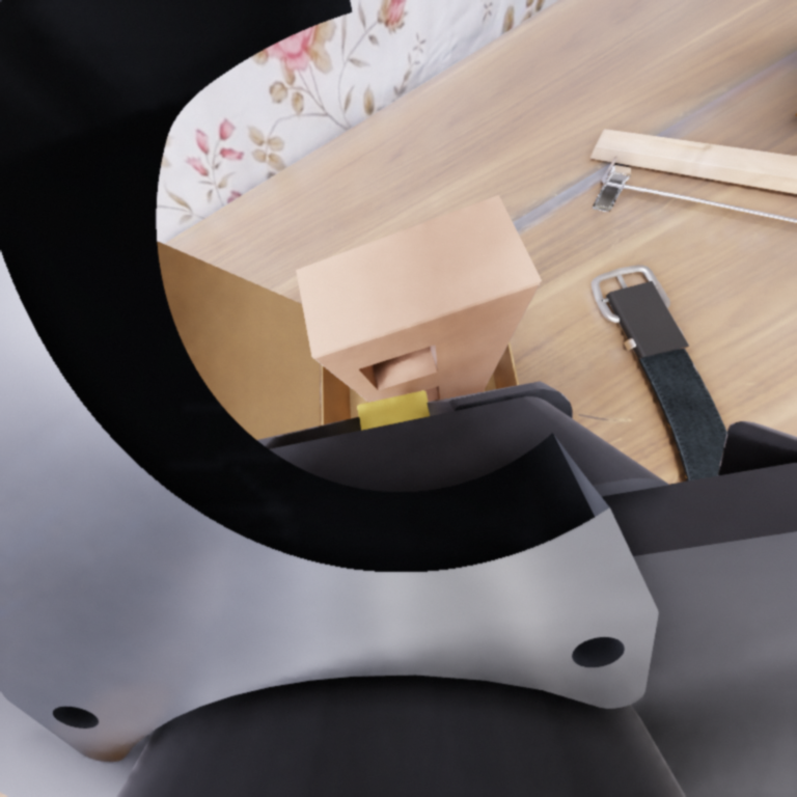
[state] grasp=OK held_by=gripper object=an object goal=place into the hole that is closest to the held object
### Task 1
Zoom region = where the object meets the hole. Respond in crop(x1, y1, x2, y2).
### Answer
crop(300, 250, 510, 460)
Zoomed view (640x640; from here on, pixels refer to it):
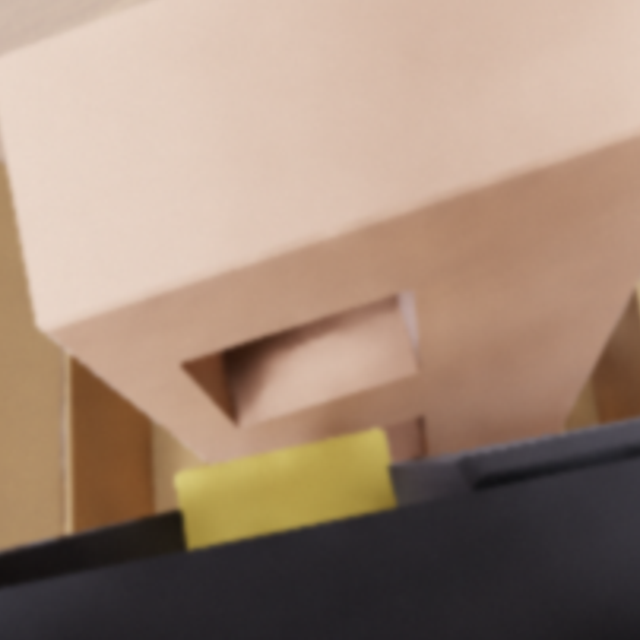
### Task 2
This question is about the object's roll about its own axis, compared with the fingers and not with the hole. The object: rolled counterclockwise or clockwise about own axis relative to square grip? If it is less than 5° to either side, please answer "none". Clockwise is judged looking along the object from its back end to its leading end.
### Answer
none
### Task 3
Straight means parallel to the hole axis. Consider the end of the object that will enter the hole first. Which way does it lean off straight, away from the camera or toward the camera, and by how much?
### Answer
Toward the camera, 4°
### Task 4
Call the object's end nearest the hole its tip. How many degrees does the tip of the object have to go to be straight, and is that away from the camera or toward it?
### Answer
4°, away from the camera
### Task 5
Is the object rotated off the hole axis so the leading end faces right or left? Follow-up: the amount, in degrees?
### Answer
4° right
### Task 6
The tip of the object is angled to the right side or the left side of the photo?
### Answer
It is angled to the right side.
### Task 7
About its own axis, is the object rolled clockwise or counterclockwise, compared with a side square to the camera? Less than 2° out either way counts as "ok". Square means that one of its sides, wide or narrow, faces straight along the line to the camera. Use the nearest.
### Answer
counterclockwise
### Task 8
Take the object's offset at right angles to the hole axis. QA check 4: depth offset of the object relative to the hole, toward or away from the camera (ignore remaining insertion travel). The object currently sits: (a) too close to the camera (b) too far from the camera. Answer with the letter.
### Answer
b
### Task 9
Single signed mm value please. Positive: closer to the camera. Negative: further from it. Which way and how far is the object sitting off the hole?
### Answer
-4.4
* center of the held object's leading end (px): (290, 467)
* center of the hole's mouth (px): (313, 368)
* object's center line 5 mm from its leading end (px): (296, 499)
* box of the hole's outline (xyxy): [178, 288, 420, 428]
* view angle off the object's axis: 79°
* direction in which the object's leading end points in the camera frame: [-0.19, -0.96, 0.21]
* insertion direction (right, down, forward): [-0.25, -0.93, 0.27]
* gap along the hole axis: 12.9 mm
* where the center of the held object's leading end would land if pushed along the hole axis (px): (270, 391)
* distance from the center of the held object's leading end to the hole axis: 8.6 mm
